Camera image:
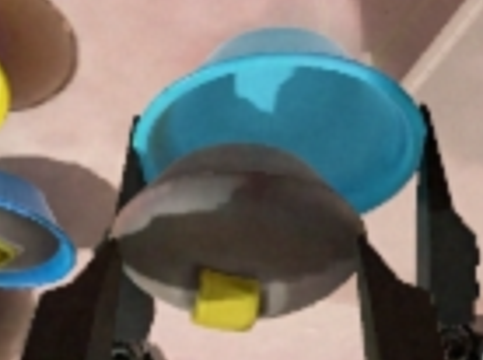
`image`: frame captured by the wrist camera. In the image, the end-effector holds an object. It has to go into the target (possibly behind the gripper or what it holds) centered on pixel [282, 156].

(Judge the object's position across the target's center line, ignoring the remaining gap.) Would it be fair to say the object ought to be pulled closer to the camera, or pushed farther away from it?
pulled
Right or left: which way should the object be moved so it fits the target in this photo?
right
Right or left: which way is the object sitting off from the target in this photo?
left
